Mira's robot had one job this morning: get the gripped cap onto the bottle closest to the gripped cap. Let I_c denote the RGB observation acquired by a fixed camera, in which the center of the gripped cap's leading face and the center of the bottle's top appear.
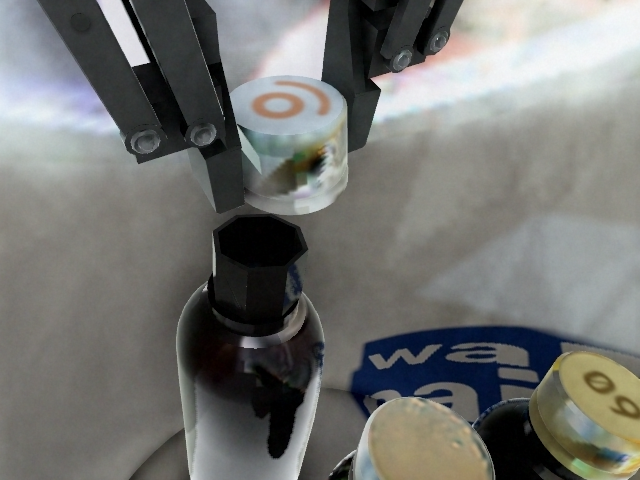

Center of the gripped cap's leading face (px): (289, 174)
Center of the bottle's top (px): (260, 240)
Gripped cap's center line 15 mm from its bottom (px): (286, 125)
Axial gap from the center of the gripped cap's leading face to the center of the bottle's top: 15.9 mm
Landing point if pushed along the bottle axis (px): (284, 223)

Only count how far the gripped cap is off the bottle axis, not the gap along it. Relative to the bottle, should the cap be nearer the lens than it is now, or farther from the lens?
Nearer

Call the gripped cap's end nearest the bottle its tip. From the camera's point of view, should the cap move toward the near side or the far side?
Toward the near side.

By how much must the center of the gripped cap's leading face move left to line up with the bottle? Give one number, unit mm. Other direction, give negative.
6.1

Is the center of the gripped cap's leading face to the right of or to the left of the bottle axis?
Right

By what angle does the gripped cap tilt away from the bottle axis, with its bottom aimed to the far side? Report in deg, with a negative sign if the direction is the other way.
9

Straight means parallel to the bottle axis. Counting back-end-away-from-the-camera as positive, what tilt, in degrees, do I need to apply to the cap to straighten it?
9 degrees

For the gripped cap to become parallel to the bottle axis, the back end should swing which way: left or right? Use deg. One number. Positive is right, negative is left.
8
